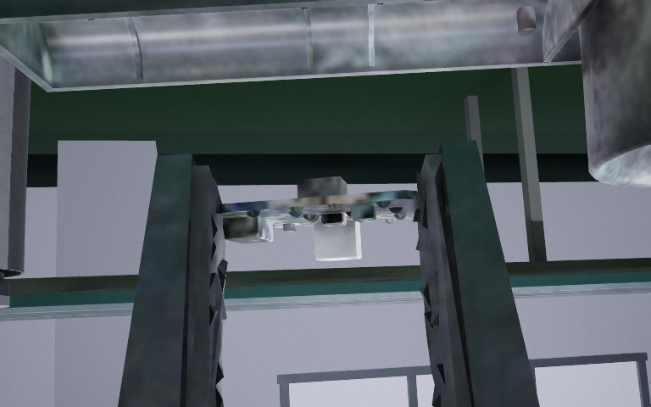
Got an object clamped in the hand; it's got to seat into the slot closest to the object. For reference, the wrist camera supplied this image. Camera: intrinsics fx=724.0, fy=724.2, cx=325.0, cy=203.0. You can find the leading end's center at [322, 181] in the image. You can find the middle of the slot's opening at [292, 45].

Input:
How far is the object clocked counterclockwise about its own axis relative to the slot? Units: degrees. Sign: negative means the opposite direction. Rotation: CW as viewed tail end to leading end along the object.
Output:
+10

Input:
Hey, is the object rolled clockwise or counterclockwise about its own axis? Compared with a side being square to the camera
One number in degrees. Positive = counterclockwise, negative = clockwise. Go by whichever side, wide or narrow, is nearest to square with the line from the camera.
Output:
+10

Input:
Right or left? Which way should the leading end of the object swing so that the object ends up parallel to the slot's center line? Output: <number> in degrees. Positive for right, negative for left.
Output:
0

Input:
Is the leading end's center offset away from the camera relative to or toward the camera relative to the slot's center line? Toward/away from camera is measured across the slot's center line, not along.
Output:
toward

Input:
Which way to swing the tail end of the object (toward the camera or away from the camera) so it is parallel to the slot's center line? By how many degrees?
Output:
1 degree toward

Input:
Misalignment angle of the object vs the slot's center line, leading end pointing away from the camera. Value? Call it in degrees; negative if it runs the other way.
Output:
-1

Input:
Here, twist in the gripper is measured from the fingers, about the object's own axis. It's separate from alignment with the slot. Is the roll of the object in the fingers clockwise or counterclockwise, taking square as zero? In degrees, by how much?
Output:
10 degrees counterclockwise

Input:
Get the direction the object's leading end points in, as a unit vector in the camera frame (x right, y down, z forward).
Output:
[-0.05, -0.99, 0.15]

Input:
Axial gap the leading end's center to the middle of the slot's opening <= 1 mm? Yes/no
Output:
no

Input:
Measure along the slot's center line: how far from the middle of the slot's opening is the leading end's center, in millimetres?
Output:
24.5 mm

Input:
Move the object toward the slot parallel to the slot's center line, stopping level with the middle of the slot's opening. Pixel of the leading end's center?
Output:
[314, 15]

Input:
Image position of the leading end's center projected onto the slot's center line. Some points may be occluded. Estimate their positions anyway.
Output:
[299, 197]
